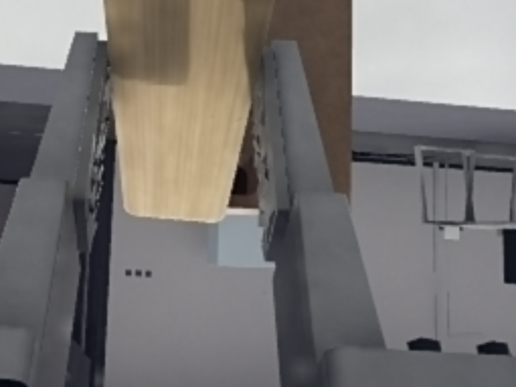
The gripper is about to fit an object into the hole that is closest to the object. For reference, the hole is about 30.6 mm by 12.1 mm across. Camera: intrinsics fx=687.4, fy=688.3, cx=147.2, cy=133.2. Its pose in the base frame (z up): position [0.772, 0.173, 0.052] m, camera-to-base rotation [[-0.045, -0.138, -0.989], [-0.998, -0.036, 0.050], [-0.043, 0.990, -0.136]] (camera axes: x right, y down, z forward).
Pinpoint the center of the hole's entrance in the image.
(208, 173)
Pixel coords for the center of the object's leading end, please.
(174, 204)
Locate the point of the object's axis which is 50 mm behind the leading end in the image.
(180, 112)
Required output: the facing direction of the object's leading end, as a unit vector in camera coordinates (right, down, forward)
[0.01, 0.49, 0.87]
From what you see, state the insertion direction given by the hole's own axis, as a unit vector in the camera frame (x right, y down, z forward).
[0.04, 0.14, 0.99]
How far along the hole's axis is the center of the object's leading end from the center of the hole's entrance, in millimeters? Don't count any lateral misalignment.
Can't tell exactly from nearly end-on: probably 0 to 22 mm. A side view would help.
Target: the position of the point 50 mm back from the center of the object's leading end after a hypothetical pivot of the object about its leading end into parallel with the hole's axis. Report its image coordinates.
(173, 196)
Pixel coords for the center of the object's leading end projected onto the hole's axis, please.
(209, 171)
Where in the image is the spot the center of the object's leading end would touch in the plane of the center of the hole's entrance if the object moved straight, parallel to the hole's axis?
(175, 205)
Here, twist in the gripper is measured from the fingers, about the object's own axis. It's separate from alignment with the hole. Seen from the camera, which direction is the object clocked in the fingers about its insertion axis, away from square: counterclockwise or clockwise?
clockwise
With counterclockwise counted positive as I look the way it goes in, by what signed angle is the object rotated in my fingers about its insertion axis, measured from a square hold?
-2°
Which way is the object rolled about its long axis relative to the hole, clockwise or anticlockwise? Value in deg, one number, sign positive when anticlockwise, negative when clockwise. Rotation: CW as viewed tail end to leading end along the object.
-2
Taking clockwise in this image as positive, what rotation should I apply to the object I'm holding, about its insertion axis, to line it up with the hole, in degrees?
-2°
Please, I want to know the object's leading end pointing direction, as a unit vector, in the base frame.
[-0.93, 0.02, 0.37]
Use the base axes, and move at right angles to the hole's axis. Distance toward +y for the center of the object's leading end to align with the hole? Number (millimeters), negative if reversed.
-9
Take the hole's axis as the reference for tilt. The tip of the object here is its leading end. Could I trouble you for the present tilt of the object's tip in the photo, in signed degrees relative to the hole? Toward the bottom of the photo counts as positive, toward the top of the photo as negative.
+21°
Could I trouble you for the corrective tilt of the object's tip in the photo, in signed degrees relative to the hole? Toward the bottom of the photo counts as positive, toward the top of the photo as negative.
-21°
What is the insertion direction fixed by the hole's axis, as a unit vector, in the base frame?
[-1.00, 0.00, 0.00]
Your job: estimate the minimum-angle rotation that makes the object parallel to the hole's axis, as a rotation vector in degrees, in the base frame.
[0, -21, 1]
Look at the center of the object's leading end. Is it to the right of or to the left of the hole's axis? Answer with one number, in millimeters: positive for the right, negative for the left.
-10
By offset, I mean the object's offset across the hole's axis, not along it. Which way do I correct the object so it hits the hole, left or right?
right
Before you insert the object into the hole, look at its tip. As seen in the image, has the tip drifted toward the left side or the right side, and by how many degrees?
The left side, 2 degrees
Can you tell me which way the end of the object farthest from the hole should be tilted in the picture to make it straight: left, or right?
Left
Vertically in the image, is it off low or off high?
Low
